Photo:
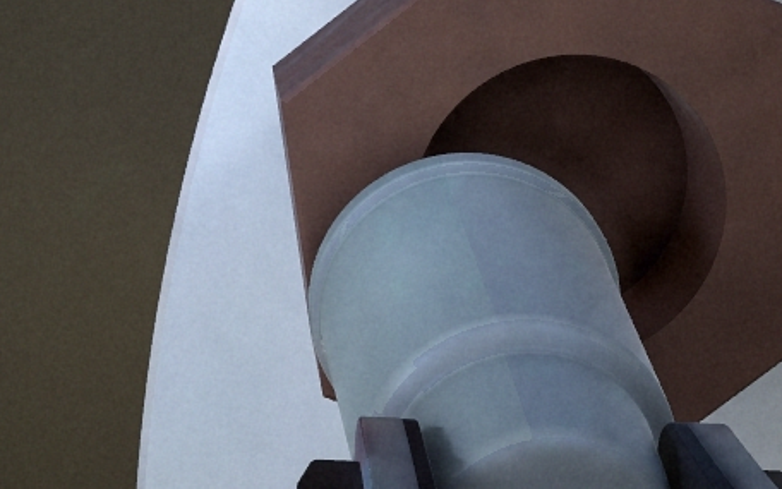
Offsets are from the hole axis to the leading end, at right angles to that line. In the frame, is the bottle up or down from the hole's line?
It's down from the line in the frame.
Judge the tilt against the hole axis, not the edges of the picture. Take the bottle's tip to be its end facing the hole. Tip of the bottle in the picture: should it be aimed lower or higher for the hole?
lower
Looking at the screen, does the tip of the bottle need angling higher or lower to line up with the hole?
Lower
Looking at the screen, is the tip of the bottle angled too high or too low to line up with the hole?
Too high
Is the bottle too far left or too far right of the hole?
left
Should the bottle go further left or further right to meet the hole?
right
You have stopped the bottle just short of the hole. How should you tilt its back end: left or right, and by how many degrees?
Right, 2°
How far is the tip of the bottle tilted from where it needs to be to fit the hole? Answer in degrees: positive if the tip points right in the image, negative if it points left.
+2°
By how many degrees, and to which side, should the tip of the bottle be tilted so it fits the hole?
2° to the left
